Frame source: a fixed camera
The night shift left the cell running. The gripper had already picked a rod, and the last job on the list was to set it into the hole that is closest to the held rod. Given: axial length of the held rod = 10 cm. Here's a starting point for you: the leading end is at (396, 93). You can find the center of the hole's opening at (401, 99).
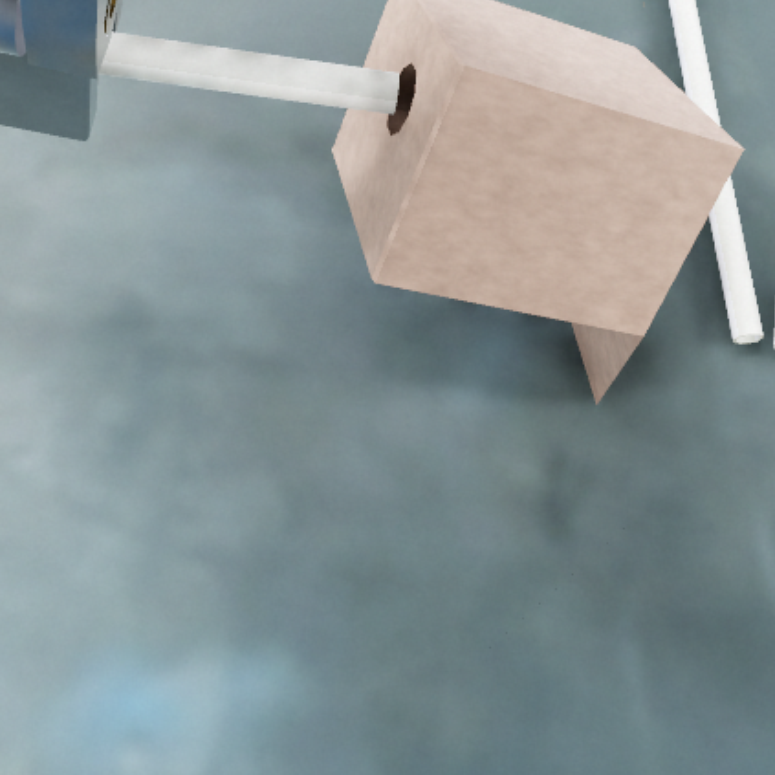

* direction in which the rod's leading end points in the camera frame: [0.98, 0.12, 0.16]
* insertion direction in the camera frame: [0.89, 0.22, 0.40]
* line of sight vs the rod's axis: 86 deg
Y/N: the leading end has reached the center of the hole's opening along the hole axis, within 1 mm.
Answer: yes
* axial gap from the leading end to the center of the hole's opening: 0.8 mm
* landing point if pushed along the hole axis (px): (402, 95)
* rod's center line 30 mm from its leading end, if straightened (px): (158, 27)
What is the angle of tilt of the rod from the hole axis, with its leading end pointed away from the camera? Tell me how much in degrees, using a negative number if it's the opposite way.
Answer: -14
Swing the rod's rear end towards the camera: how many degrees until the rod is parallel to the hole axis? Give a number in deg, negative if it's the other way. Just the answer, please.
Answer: 14
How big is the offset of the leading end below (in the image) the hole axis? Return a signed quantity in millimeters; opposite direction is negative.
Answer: -0.5
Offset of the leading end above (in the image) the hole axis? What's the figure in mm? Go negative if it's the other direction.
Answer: 0.5
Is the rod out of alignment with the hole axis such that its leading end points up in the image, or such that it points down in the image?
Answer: up
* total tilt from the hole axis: 16 deg
